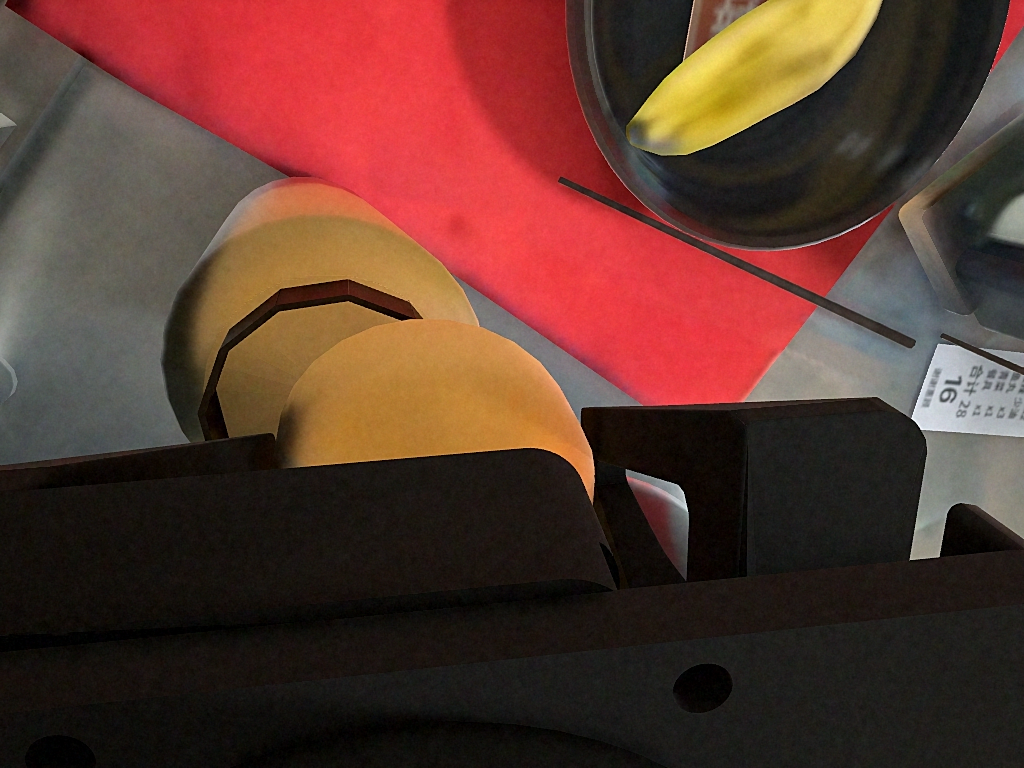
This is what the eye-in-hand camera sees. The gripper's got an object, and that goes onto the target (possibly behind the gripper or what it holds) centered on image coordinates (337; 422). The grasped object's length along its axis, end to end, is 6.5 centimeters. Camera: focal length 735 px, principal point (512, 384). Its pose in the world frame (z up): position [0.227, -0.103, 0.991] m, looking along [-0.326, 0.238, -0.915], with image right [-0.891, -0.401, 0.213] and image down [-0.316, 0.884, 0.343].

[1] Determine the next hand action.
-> Tilt the object's tail end 5 degrees right and 8 degrees closer to the camera, pivoting on its leading end. Move the object 18.3 mm left and 5.6 mm closer to the camera. Then guide it straight on.
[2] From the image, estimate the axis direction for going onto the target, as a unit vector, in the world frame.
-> [0.00, 0.00, -1.00]
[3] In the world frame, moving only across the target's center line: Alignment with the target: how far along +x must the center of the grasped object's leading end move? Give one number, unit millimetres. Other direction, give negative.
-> 18.8
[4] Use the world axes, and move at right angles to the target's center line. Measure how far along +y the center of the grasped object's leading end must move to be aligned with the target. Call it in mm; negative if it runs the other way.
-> 3.4
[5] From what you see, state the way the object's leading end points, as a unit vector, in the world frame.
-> [-0.02, -0.16, -0.99]
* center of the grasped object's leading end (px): (430, 454)
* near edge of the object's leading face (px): (415, 317)
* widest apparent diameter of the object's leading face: 297 px
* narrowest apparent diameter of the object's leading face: 247 px
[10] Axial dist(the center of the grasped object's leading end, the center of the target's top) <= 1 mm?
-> no
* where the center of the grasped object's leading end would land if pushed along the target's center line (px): (425, 434)
